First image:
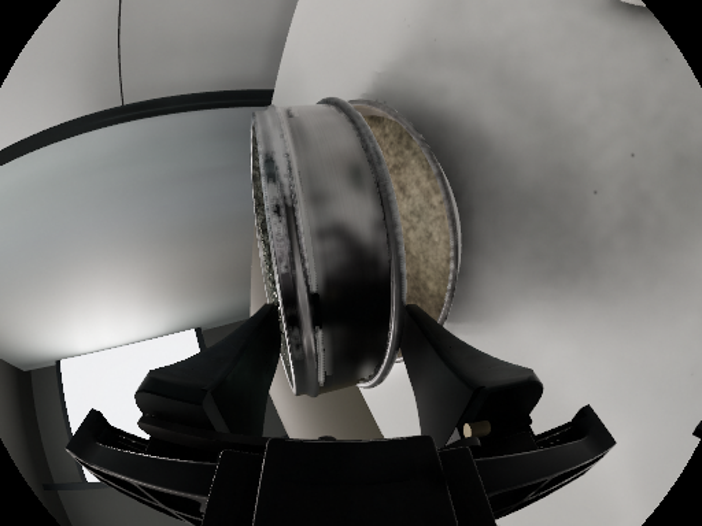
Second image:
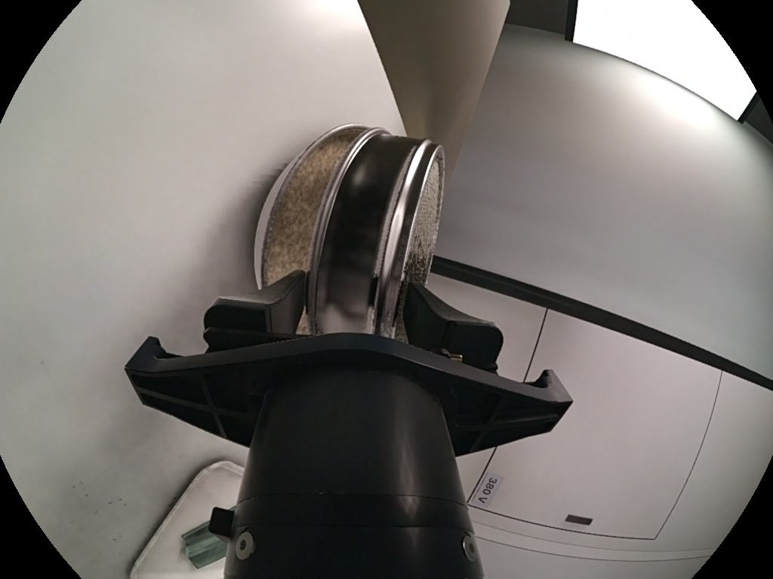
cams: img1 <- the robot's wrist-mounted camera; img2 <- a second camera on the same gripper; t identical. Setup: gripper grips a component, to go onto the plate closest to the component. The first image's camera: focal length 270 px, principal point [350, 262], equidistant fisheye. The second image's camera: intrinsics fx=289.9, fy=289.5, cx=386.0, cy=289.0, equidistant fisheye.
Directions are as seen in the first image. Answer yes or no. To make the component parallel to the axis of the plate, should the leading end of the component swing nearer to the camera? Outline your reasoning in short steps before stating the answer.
If it were straight, the component would be seen about 64° from end-on
It's seen about 74° from end-on
Its back end leans 74 - 64 = 10° further from the camera, so its leading end points nearer to the camera
Final answer: no
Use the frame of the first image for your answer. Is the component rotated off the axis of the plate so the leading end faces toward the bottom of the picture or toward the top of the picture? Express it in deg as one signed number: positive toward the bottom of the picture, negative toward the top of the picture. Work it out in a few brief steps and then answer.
Leading end at [329, 245]
30 mm back along its center line: [289, 251]
If it were straight, that would be at [291, 252]
The difference has a component of 1.9 px toward the top of the picture
At about 1.42 px/mm, that's 1.9 / 1.42 = 1.3 mm
Its back end leans asin(1.3 / 30) = 2° that way, so its leading end points toward the bottom of the picture
Final answer: +2
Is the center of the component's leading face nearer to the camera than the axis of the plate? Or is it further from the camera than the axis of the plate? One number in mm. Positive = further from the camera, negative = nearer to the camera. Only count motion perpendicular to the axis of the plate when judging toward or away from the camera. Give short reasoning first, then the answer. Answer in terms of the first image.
The first image: leading end at [329, 245], plate at [345, 236]
The second image: leading end at [366, 253], plate at [352, 244]
Let g be the gap along the axis, d the offset away from the first image's camera, and s the offset downward in the first image
s ≈ 4.2 mm
In the first image it looks 12.7 mm out along the axis: 0.87 g + 0.5 d - 0.01 s = 12.7
In the second image it looks 4.3 mm across the axis (down is positive): -0.67 d - 0.74 s = 4.3
Solving: g = 21.0 mm, d = -11.1 mm
Final answer: -11.1
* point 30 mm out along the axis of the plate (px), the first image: [312, 243]
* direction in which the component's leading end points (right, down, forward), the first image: [0.92, -0.16, 0.35]
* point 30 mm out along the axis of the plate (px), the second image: [381, 252]
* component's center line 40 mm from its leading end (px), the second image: [412, 262]
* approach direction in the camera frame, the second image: [-0.89, -0.30, 0.34]
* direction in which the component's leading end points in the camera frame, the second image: [-0.96, -0.22, 0.20]
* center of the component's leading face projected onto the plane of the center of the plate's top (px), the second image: [345, 247]
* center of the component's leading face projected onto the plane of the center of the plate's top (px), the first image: [353, 240]
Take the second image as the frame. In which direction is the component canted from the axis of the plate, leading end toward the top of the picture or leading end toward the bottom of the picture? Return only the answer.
down
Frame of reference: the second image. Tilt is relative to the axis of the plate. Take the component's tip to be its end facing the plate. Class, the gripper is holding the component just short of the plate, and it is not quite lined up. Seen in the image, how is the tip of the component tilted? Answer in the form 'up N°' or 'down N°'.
down 5°
